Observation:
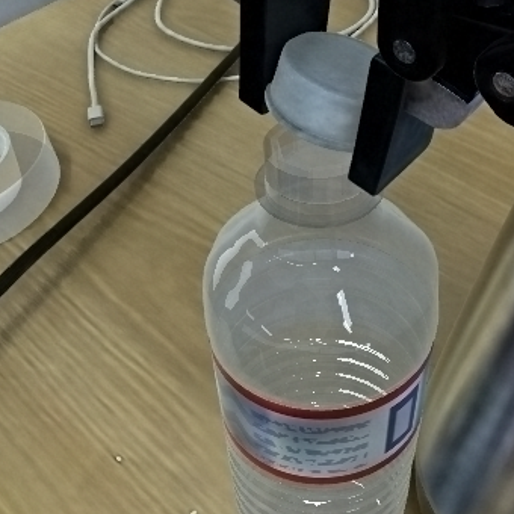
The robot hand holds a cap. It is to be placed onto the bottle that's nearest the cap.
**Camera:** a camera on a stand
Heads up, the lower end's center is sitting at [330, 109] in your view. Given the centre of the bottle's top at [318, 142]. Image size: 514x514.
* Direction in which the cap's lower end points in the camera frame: [-0.18, 0.68, 0.71]
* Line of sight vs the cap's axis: 58 deg
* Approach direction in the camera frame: [0.11, 0.72, 0.69]
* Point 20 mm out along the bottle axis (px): [316, 65]
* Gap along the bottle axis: 10.3 mm
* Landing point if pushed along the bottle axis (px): [330, 148]
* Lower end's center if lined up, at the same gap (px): [317, 103]
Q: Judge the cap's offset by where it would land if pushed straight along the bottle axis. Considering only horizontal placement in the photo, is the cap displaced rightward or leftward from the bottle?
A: It's displaced rightward.
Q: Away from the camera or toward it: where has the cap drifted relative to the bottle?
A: Toward it
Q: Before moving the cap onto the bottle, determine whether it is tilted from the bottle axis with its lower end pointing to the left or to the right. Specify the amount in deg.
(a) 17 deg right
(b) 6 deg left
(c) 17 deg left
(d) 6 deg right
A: c
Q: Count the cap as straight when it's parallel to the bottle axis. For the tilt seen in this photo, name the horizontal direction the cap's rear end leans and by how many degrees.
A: Right, 17°
